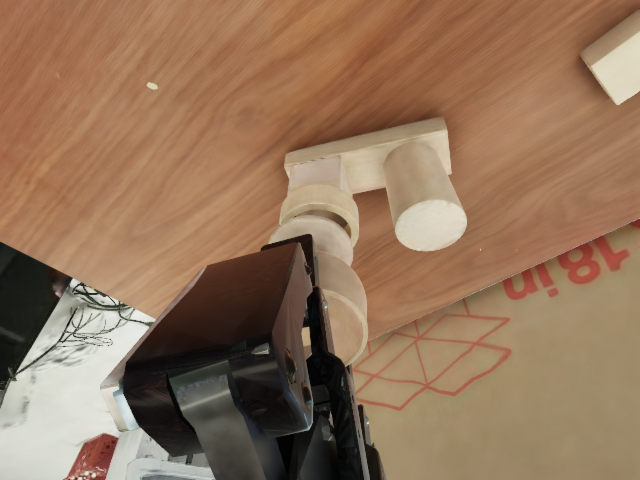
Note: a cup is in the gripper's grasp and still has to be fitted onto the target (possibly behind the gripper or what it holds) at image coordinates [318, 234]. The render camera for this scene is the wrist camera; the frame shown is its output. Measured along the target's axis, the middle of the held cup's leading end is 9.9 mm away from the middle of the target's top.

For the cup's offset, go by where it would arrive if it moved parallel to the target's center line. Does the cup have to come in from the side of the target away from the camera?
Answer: Yes
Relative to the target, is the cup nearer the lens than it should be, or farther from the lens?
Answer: Farther
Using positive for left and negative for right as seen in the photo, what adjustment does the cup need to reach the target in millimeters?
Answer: -4 mm
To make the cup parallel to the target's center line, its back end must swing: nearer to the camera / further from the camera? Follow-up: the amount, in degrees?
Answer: 13 degrees further
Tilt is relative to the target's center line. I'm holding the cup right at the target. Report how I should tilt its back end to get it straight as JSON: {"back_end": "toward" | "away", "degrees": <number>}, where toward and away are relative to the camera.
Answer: {"back_end": "away", "degrees": 13}
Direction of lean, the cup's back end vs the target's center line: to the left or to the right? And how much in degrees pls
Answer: 1 degree right
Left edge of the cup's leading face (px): (267, 249)
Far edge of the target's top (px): (316, 261)
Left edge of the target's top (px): (277, 232)
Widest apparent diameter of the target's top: 81 px
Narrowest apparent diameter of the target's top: 57 px
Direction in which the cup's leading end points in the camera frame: [0.00, -0.54, 0.84]
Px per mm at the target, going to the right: 2.0
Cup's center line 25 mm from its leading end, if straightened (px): (307, 291)
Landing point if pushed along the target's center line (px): (311, 236)
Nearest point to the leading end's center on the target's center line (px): (317, 248)
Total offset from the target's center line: 4 mm
